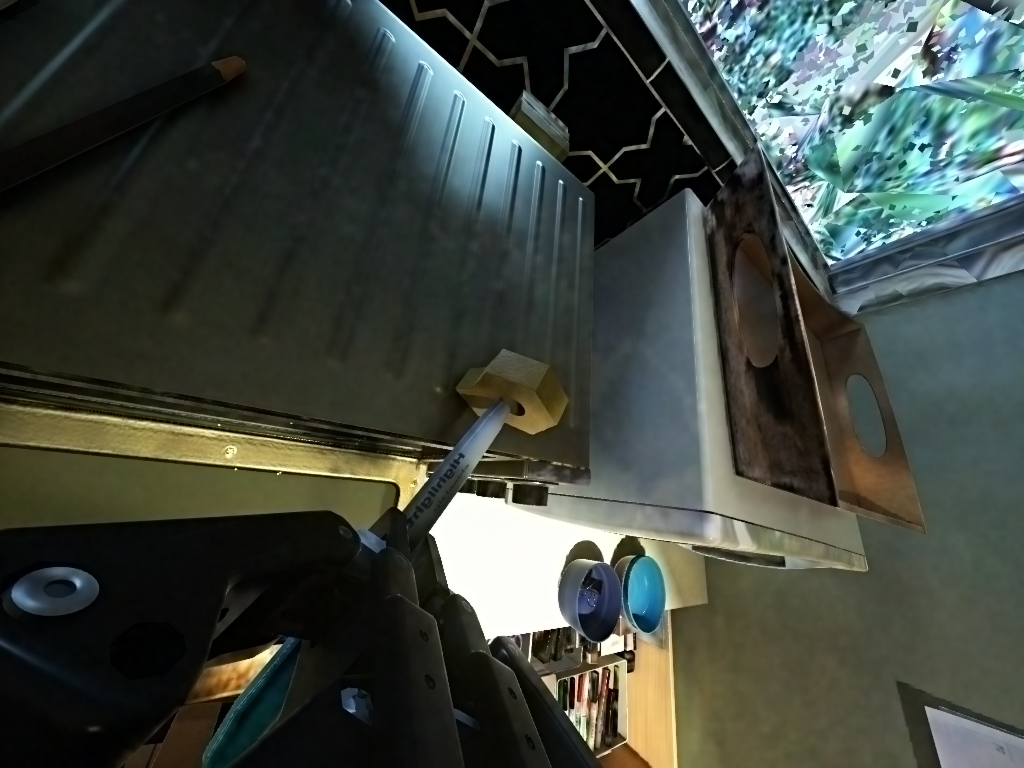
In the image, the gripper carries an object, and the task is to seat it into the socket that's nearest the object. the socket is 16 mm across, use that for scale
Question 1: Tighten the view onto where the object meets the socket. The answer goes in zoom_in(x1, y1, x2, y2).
zoom_in(440, 360, 550, 470)
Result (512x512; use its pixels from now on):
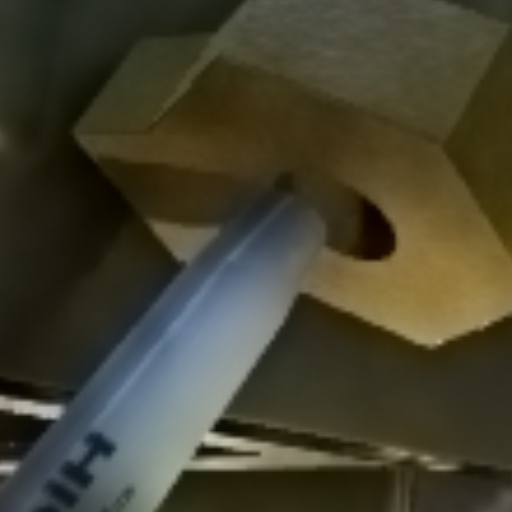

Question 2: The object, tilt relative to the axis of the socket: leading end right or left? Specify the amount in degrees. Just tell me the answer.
right, 5°

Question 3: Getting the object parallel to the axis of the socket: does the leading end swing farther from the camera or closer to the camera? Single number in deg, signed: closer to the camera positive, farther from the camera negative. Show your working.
Leading end at [294, 215]
30 mm back along its center line: [140, 419]
If it were straight, that would be at [160, 433]
The difference has a component of 0.7 px closer to the camera
At about 2.84 px/mm, that's 0.7 / 2.84 = 0.2 mm
Its tail end leans asin(0.2 / 30) = 0° that way
Answer: 0

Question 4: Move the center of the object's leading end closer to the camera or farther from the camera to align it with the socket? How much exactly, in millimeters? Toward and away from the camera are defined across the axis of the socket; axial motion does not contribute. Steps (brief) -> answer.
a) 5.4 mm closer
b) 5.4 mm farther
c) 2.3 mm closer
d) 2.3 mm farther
Leading end at [294, 215], socket at [333, 216]
Gap along the axis ≈ 1.3 mm
Pushed straight in, it lands at [300, 206]
Its miss has a component of 9.2 px farther from the camera
Scale that way ≈ 3.99 px/mm
Offset = 9.2 / 3.99 = 2.3 mm
Answer: c
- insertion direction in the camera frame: [0.45, -0.73, 0.52]
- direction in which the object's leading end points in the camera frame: [0.53, -0.67, 0.52]
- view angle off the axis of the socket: 62°
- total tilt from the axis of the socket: 5°
